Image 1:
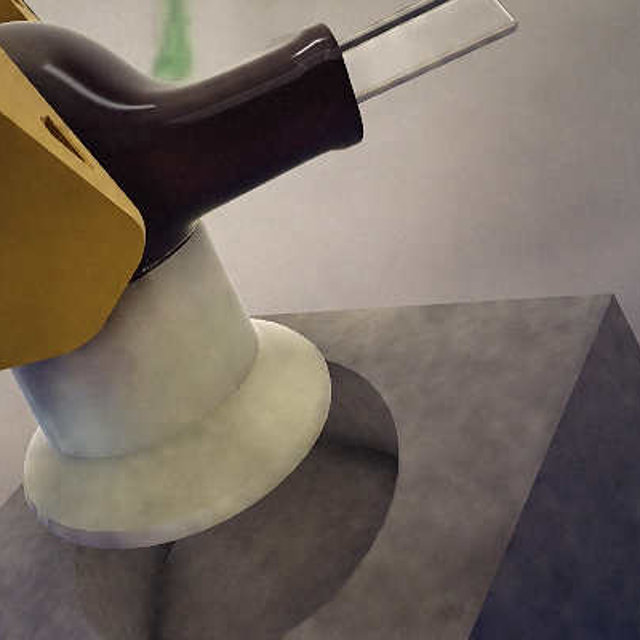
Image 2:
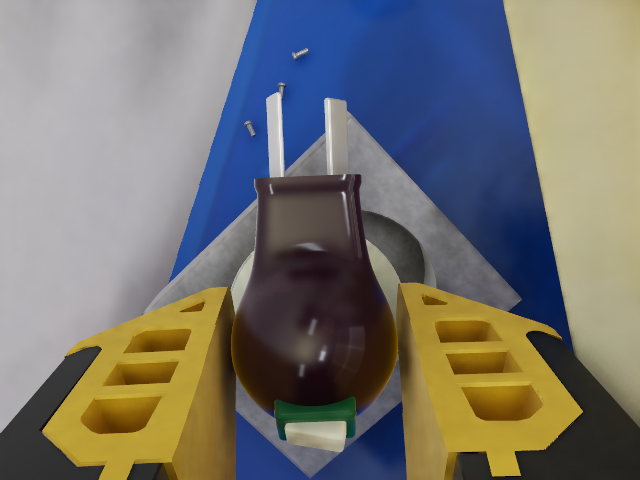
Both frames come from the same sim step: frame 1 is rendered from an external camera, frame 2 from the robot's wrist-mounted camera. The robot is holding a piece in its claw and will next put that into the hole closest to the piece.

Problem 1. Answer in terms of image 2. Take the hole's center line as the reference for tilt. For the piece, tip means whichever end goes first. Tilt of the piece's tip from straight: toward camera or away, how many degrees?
Away, 12°
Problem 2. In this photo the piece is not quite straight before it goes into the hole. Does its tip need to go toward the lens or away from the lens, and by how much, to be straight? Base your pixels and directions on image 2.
Toward the lens, 12°
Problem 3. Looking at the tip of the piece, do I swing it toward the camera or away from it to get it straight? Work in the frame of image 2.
Toward
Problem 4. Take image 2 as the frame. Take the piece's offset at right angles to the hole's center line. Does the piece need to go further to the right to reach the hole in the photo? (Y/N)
Y
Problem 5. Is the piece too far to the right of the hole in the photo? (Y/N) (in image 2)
N
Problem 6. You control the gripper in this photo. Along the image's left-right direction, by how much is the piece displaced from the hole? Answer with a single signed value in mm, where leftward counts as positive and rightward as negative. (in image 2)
+9 mm
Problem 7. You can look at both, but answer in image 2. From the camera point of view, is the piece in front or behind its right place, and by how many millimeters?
Behind, 3 mm
